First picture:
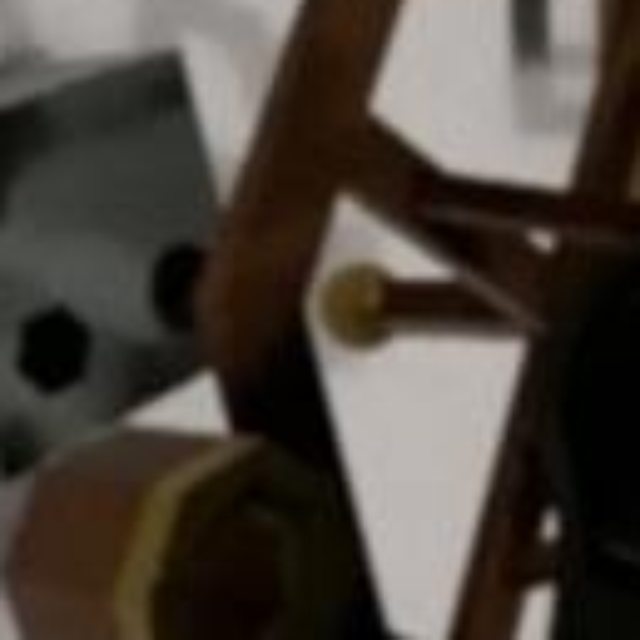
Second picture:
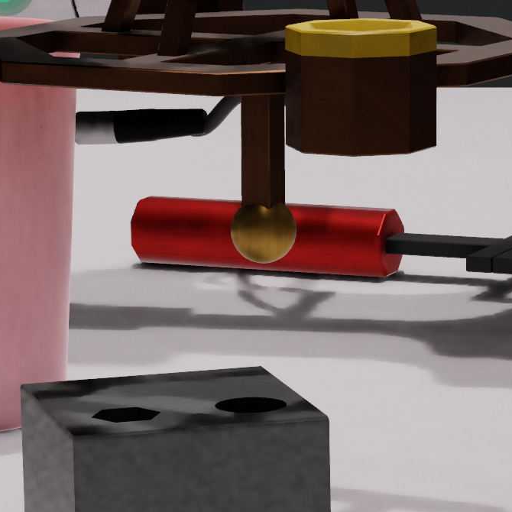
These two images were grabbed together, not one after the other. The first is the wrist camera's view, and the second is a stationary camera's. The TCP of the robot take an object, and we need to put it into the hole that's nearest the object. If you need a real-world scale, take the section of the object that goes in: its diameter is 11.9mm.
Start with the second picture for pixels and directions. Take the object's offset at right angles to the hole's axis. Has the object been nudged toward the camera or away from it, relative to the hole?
Toward it

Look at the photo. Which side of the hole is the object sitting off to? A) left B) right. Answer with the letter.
B
